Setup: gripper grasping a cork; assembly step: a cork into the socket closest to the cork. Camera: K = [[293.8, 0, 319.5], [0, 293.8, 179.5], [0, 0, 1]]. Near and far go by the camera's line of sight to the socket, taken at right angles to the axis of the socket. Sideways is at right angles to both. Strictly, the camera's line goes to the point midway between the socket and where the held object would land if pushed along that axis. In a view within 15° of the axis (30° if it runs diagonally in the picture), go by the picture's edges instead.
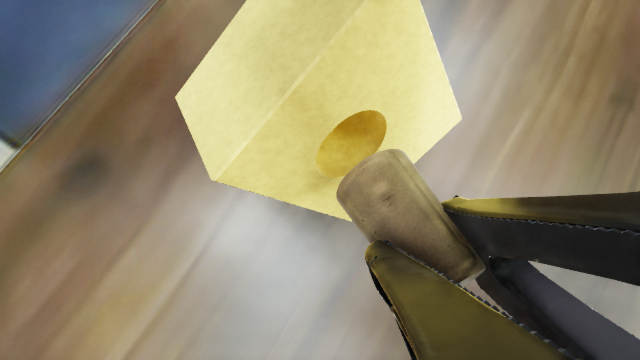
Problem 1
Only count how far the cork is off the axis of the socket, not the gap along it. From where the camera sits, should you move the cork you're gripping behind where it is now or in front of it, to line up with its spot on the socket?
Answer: Behind
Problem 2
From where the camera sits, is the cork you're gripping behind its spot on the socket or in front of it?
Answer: In front
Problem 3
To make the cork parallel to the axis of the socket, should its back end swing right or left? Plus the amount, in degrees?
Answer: Right, 4°
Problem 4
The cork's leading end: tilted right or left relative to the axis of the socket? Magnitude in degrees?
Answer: Right, 4°
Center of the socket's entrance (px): [352, 146]
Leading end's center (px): [371, 178]
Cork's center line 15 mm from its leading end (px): [406, 225]
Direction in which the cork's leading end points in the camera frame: [-0.44, -0.71, 0.55]
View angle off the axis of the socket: 56°
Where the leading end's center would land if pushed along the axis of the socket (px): [345, 148]
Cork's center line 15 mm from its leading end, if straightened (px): [410, 223]
